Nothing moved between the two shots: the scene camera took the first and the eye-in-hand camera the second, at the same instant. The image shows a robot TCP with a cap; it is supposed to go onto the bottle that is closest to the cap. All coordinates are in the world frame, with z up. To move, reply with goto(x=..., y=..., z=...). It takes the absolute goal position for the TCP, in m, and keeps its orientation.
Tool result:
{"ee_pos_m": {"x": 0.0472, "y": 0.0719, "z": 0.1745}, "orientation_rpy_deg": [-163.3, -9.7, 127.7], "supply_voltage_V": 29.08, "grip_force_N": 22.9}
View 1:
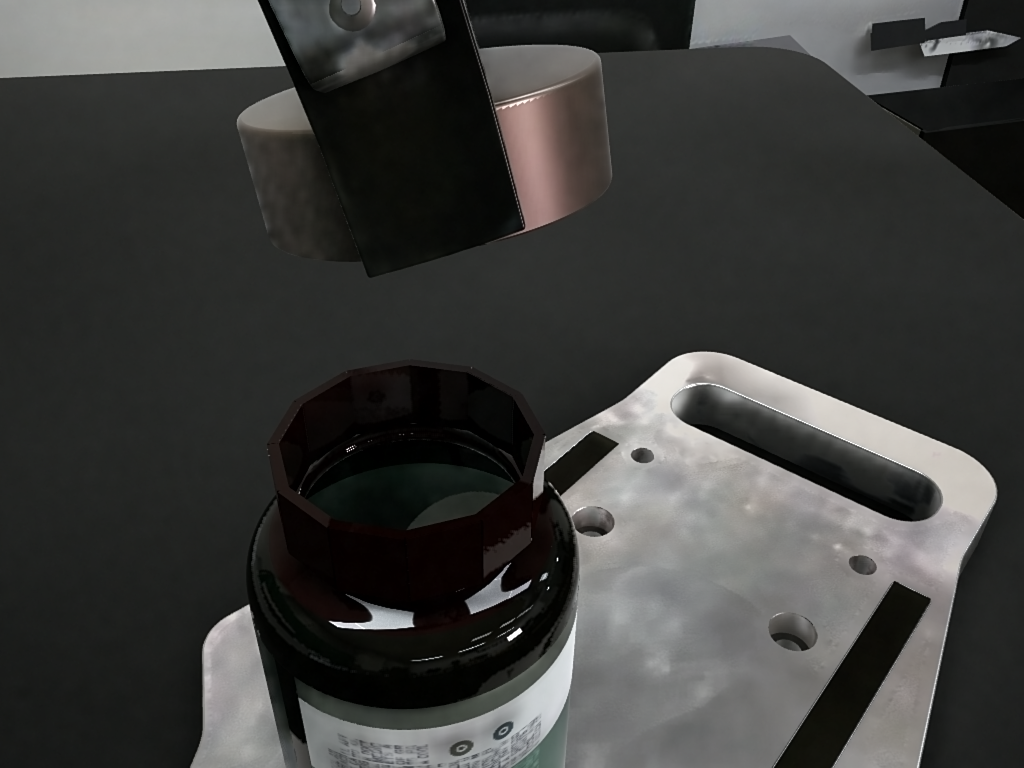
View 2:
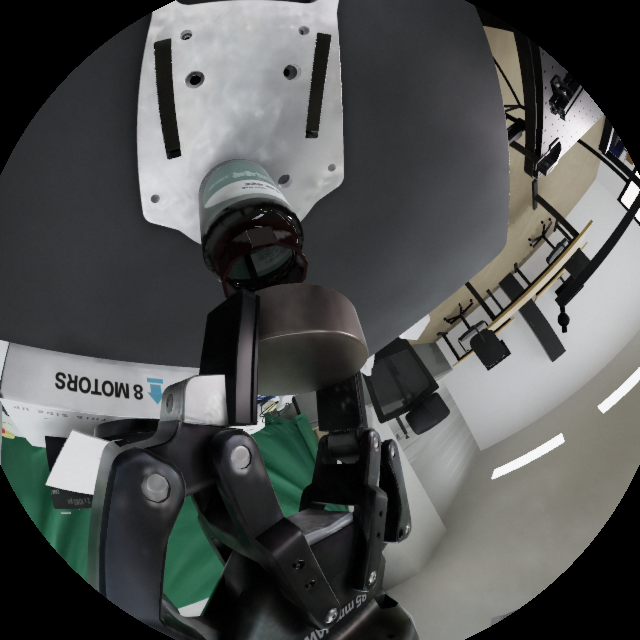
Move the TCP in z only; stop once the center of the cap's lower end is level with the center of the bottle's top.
goto(x=0.0472, y=0.0719, z=0.1334)
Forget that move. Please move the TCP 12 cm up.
goto(x=0.0472, y=0.0719, z=0.2945)
